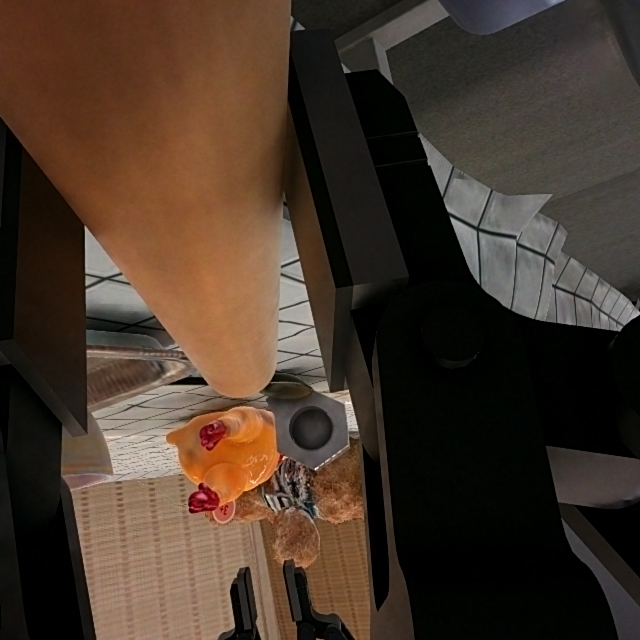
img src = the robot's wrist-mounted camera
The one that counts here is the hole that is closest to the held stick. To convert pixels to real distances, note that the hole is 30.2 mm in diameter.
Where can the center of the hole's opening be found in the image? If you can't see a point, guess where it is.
(310, 427)

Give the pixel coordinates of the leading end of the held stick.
(238, 360)

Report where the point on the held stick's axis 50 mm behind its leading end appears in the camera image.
(230, 333)

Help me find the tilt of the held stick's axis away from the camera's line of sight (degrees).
9 degrees

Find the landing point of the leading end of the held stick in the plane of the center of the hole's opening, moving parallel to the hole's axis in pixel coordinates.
(301, 423)

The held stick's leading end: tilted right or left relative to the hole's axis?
Left

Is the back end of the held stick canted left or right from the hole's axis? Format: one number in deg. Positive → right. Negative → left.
8

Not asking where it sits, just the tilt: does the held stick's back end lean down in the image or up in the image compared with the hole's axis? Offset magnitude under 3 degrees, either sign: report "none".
none

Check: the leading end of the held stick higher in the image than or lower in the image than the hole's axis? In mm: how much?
Higher, 2.9 mm
